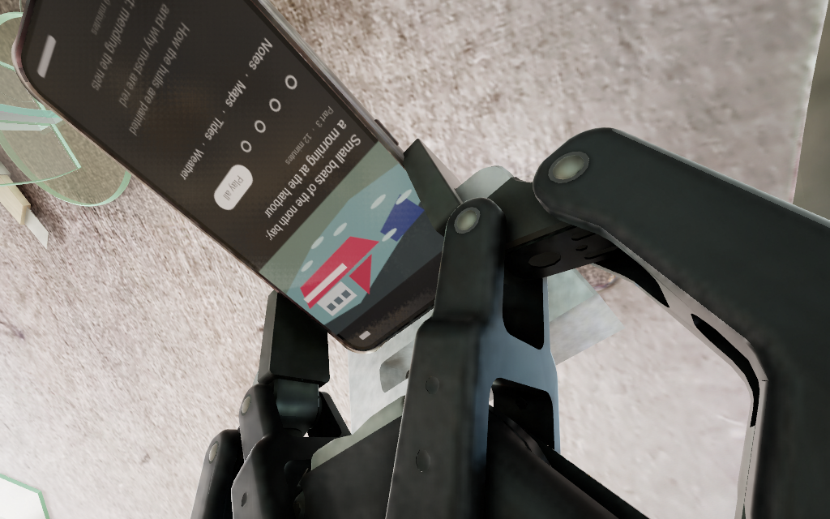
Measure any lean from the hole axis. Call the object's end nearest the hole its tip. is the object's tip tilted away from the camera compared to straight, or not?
no
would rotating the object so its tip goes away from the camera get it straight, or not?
yes
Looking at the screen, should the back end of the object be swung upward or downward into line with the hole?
downward
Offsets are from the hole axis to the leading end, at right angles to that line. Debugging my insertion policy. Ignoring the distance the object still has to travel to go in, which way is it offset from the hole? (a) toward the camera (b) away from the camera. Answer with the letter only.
a
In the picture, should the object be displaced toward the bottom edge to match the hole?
Yes
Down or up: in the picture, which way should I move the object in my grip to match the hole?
down
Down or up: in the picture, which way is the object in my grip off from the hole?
up
